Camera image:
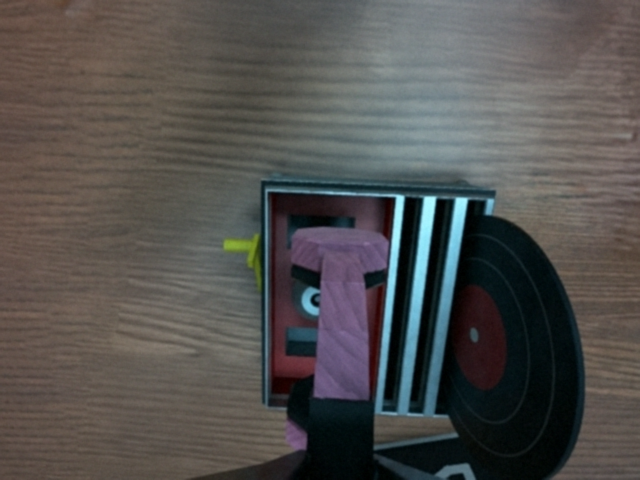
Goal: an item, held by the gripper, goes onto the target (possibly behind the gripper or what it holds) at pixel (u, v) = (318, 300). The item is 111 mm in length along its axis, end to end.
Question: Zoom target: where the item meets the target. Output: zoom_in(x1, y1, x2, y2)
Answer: zoom_in(160, 140, 490, 470)
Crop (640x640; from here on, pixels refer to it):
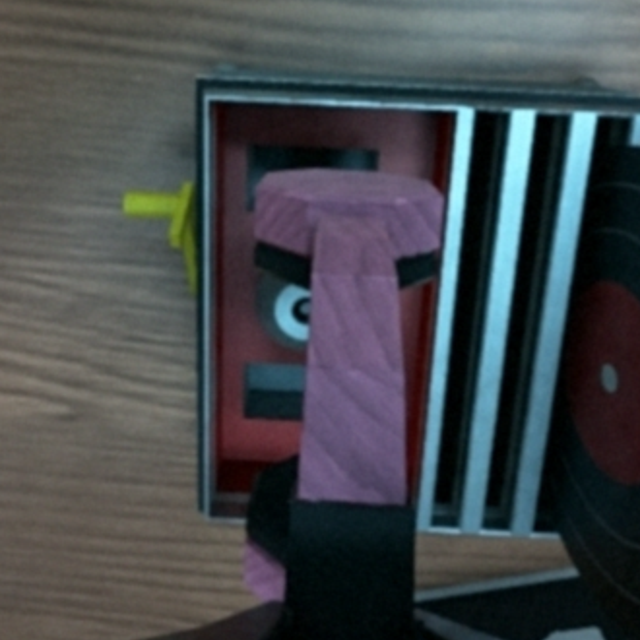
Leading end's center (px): (336,349)
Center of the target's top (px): (306,311)
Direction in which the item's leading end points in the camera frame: [0.03, -0.17, 0.98]
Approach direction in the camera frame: [0.03, -0.25, 0.97]
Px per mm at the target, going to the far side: 2.6
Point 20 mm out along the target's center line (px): (304,338)
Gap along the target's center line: 0.0322 m
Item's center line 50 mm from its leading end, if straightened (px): (339,461)
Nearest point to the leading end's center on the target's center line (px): (303,357)
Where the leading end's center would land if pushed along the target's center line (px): (335,303)

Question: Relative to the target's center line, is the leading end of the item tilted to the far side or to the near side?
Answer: Far side

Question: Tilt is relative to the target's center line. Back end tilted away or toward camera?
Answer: toward

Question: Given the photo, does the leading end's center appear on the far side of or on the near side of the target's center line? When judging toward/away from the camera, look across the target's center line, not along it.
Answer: Near side
